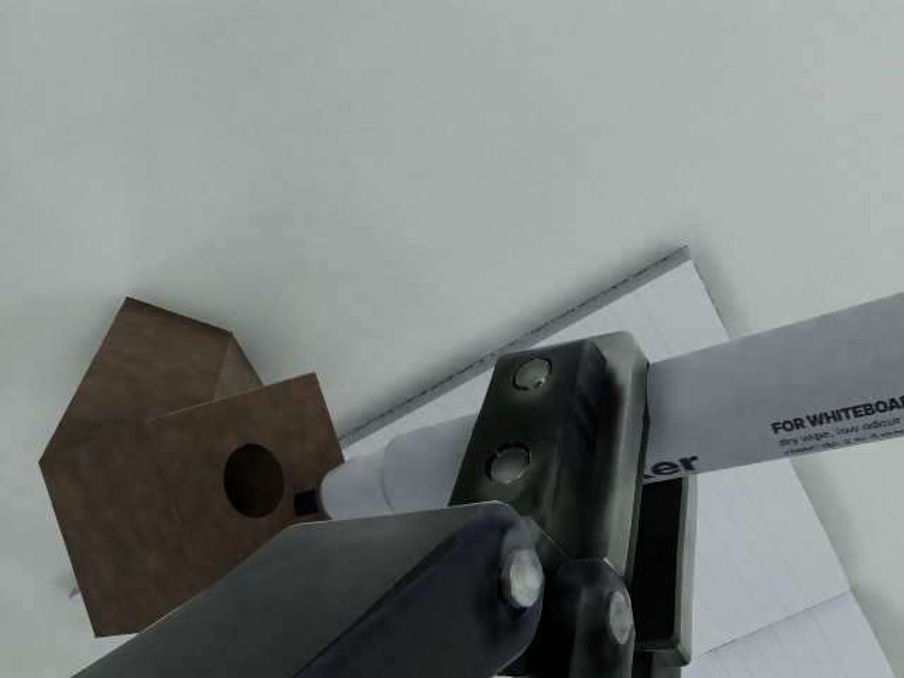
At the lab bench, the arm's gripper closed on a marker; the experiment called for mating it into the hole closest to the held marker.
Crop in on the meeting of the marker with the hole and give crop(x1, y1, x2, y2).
crop(220, 348, 550, 678)
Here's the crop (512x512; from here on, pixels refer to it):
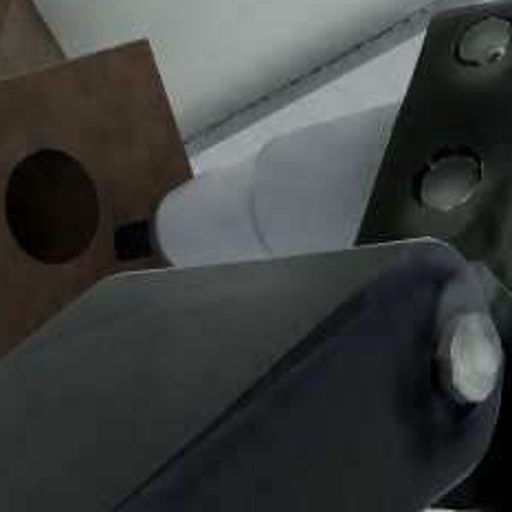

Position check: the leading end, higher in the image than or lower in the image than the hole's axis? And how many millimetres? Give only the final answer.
lower, 6.5 mm

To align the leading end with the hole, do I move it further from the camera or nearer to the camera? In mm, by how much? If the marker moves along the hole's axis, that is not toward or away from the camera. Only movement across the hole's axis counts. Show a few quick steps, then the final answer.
Leading end at [117, 245], hole at [53, 206]
Gap along the axis ≈ 0.9 mm
Pushed straight in, it lands at [112, 246]
Its miss has a component of 48.7 px further from the camera
Scale that way ≈ 6.5 px/mm
Offset = 48.7 / 6.5 = 7.5 mm
Final answer: nearer, 7.5 mm

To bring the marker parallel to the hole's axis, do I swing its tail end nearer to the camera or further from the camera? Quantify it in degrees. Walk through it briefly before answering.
If it were straight, the marker would be seen about 42° from end-on
It's seen about 47° from end-on
Its tail end leans 47 - 42 = 5° further from the camera, so its leading end points nearer to the camera
Final answer: nearer, 5°
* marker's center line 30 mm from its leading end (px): [316, 199]
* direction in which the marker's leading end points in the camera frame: [-0.84, 0.28, 0.48]
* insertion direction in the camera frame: [-0.78, 0.28, 0.56]
